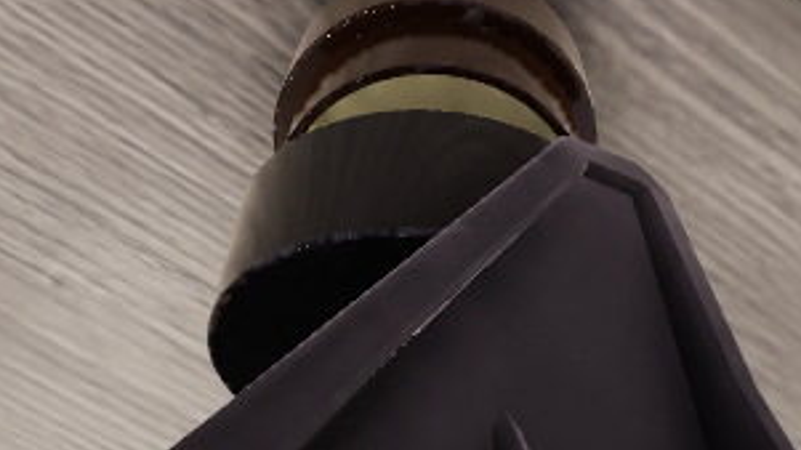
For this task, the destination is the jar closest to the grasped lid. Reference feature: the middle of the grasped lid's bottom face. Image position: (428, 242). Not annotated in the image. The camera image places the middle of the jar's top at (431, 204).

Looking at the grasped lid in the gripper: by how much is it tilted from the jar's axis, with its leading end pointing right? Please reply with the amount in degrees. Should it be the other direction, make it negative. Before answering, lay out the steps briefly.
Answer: Leading end at (428, 242)
10 mm back along its center line: (423, 318)
If it were straight, that would be at (425, 302)
The difference has a component of 0.2 px left
At about 9.16 px/mm, that's 0.2 / 9.16 = 0.0 mm
Its tail end leans asin(0.0 / 10) = 0° that way
Answer: 0
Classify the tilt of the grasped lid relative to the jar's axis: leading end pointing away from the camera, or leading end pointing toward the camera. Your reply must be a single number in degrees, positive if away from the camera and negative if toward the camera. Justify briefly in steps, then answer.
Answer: If it were straight, the grasped lid would be seen about 38° from end-on
It's seen about 54° from end-on
Its tail end leans 54 - 38 = 16° away from the camera, so its leading end points toward the camera
Answer: -16
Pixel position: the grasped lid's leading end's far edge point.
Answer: (422, 345)
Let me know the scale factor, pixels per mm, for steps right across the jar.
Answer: 7.9
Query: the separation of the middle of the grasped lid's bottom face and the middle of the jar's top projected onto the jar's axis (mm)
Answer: 7.3 mm
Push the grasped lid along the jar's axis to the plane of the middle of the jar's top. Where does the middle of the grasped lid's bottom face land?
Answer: (431, 205)
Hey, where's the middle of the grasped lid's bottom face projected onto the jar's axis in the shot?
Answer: (428, 242)
